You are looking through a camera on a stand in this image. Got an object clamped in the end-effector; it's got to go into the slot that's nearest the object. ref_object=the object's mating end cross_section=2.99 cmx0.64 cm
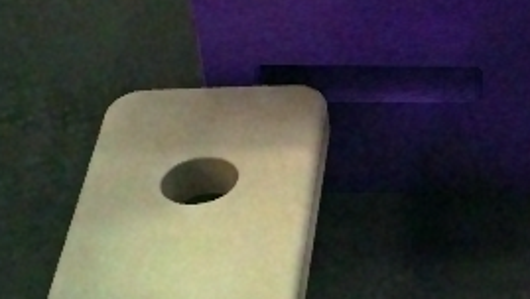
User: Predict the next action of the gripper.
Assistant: Swing the object's tail end 2° to the right and 14° further from the camera, pivoting on its leading end. Roll it 4° clockwise, as seen from its tail end. Move the object 20 mm to the right and 6 mm nearer to the camera. Then push it straight in.
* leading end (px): [221, 102]
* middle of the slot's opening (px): [369, 84]
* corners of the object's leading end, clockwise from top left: [119, 88], [315, 77], [320, 115], [127, 126]
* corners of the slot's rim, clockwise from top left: [252, 64], [482, 66], [483, 103], [257, 101]
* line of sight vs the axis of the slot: 49°
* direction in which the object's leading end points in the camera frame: [-0.03, -0.52, 0.85]
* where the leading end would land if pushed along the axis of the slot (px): [221, 95]
